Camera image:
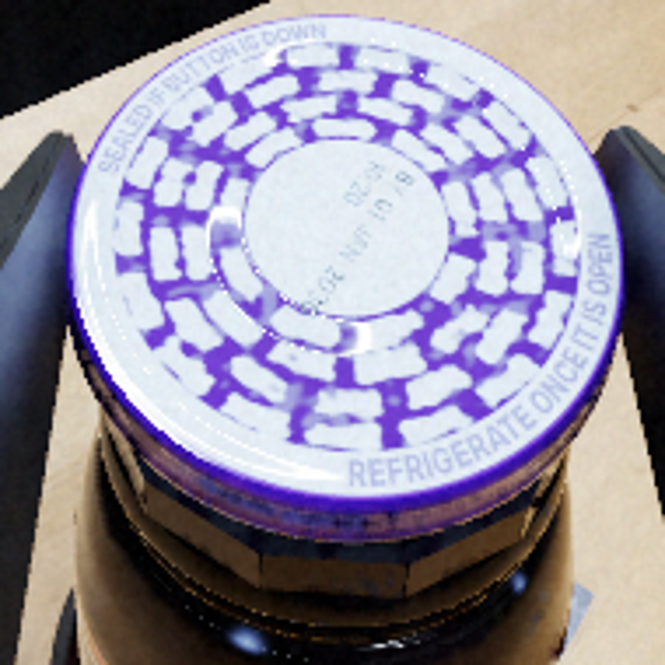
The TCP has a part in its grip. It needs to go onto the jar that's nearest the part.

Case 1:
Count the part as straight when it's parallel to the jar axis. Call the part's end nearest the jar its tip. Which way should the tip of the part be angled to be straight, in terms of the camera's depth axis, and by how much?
Toward the camera, 16.6°
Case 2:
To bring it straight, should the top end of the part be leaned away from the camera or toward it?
Lean it 16.6 degrees away from the camera.
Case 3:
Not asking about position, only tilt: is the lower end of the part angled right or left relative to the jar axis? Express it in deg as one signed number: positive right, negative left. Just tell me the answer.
-1.2
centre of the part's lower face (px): (343, 253)
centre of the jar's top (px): (339, 345)
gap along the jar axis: 15.2 mm
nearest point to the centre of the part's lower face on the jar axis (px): (348, 257)
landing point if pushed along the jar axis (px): (335, 342)
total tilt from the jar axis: 16.7°
